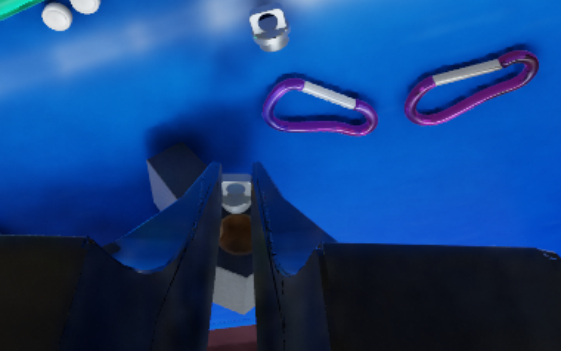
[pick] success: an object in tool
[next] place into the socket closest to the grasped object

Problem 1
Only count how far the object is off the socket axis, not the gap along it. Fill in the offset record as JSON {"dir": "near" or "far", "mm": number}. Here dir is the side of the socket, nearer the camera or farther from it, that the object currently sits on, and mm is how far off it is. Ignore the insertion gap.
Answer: {"dir": "far", "mm": 4.1}

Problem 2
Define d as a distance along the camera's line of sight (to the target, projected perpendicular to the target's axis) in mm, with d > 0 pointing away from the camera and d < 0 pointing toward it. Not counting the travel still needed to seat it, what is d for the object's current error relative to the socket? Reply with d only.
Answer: 4.1

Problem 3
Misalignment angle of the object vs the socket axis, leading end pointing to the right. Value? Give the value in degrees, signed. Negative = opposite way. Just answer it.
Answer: 2.1

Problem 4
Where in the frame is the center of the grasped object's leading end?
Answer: (236, 202)

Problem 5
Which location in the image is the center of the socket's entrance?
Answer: (239, 233)

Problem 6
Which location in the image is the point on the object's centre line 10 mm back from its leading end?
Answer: (235, 184)

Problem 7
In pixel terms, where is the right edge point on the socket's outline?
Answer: (260, 234)

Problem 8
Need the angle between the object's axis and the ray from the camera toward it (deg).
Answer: 36.2

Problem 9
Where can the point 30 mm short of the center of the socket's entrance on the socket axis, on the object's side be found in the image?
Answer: (242, 182)

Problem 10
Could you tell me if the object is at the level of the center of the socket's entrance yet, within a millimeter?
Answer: no

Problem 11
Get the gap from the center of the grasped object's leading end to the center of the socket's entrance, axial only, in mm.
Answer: 13.4

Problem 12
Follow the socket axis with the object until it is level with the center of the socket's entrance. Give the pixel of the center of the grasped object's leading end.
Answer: (235, 223)

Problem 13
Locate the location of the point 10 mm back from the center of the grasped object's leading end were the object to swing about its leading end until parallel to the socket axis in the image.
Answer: (236, 184)
